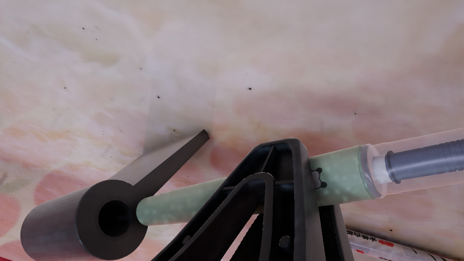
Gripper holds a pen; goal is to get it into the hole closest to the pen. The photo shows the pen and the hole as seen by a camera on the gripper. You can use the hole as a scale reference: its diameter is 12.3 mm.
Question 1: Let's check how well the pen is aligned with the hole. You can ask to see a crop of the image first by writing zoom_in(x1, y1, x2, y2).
zoom_in(50, 121, 190, 261)
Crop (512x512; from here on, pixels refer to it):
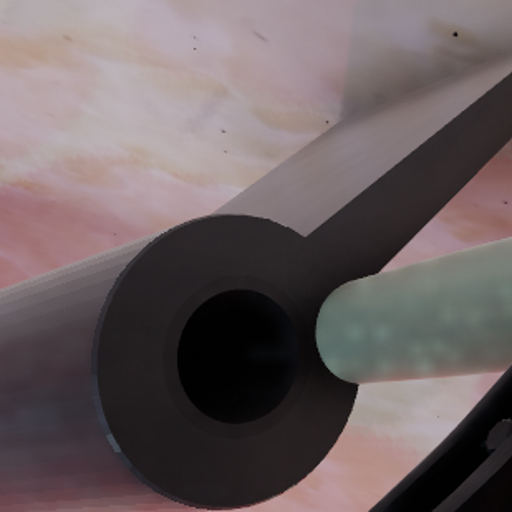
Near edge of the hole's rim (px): (177, 368)

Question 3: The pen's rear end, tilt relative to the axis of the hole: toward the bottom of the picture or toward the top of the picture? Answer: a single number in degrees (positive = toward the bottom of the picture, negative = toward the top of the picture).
1
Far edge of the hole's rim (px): (298, 343)
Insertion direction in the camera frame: [-0.73, 0.27, 0.63]
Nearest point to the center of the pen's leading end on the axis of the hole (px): (262, 350)

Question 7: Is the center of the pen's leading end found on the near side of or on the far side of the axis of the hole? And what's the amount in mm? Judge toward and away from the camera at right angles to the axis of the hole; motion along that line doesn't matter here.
Far side, 9.5 mm

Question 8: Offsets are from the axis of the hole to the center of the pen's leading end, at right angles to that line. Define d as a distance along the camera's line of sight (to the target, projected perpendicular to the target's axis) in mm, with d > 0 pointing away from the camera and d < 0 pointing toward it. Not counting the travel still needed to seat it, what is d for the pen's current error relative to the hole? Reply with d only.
9.5
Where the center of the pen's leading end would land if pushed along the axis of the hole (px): (328, 337)
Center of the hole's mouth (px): (240, 355)
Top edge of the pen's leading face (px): (343, 283)
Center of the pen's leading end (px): (350, 333)
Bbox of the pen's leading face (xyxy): [308, 283, 390, 384]
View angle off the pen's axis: 36°

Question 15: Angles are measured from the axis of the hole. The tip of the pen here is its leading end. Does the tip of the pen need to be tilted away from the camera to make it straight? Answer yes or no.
yes

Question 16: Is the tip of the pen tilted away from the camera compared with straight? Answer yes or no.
no
